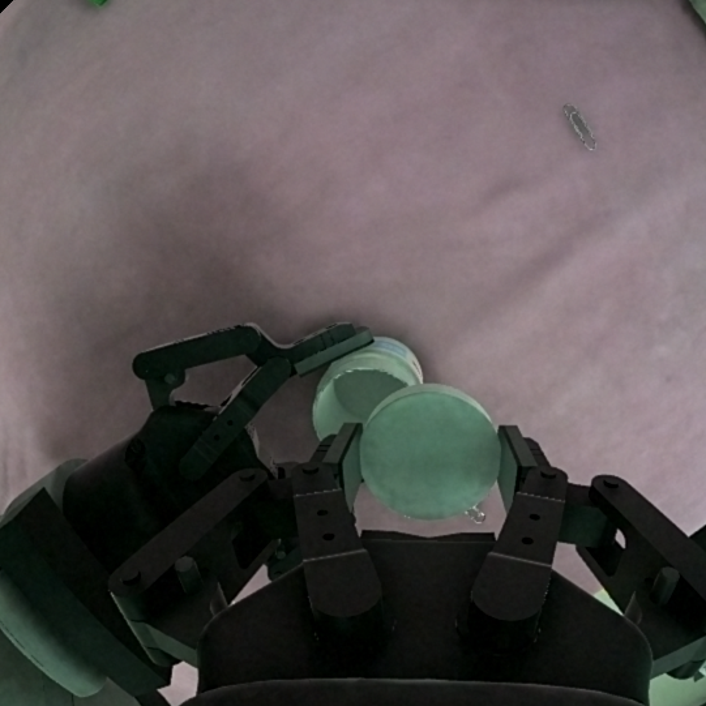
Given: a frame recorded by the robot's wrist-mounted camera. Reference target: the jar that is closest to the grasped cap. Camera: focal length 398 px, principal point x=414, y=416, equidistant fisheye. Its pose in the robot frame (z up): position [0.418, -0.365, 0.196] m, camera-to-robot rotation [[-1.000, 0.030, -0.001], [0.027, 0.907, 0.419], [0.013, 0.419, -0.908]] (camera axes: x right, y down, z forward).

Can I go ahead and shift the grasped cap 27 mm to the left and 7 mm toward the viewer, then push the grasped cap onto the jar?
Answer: Not yet. Swing the grasped cap's tail end 4 deg to the right and 4 deg away from the viewer, pivoting on its leading end. Then make that move, and push it straight on.
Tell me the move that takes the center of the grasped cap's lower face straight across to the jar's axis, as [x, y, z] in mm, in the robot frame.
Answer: [25.9, -10.1, 0.0]
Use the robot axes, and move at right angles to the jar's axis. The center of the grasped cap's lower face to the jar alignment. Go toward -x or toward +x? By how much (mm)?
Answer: +x, 26 mm
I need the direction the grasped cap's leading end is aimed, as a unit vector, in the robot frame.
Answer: [-0.06, 0.08, -0.99]
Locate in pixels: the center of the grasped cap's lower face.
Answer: x=429, y=447
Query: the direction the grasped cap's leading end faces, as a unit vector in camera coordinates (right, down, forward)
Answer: [0.05, -0.35, 0.94]
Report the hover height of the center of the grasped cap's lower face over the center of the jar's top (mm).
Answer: 8 mm
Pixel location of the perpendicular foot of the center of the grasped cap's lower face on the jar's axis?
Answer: x=363, y=426
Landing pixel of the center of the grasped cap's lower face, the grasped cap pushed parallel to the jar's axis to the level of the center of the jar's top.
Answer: x=428, y=438
